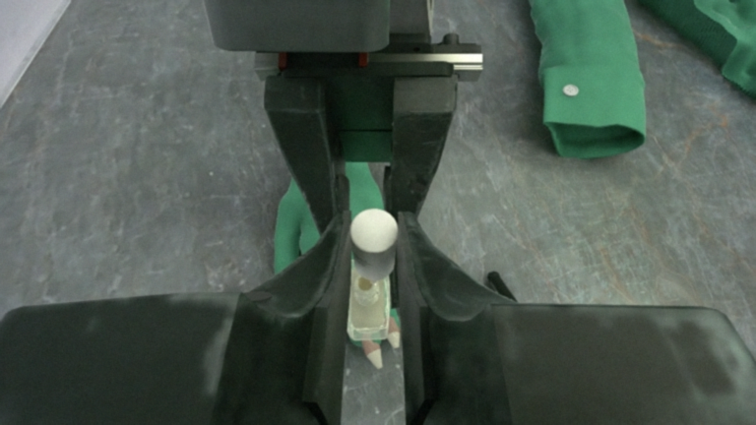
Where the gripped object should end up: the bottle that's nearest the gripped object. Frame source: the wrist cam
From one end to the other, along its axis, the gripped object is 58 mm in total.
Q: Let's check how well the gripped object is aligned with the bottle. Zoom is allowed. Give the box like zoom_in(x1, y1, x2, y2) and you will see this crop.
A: zoom_in(320, 240, 420, 340)
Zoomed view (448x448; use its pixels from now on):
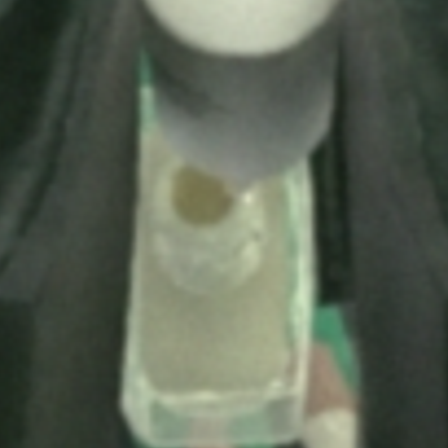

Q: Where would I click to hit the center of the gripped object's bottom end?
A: [244, 184]

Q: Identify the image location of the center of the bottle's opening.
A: [203, 191]

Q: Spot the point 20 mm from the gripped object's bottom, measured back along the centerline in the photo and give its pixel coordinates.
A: [243, 120]

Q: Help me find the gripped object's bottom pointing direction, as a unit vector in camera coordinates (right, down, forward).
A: [0.00, 0.43, 0.90]

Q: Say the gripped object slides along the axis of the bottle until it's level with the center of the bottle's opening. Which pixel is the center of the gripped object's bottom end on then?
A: [244, 191]

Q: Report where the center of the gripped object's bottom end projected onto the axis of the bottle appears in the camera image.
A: [202, 183]

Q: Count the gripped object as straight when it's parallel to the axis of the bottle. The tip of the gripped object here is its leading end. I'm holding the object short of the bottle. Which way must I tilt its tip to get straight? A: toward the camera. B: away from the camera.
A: A

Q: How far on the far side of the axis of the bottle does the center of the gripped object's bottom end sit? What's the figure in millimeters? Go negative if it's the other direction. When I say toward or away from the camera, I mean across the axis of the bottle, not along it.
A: -0.4

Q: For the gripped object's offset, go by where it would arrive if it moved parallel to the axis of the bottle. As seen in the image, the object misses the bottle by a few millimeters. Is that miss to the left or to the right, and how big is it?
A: To the right, 4.1 mm

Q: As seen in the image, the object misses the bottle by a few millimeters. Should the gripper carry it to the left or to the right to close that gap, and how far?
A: To the left, 4.1 mm

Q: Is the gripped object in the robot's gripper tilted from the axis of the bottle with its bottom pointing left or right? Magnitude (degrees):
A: left, 1°

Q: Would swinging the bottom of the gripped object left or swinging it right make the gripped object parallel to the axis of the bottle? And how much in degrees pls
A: right, 1°
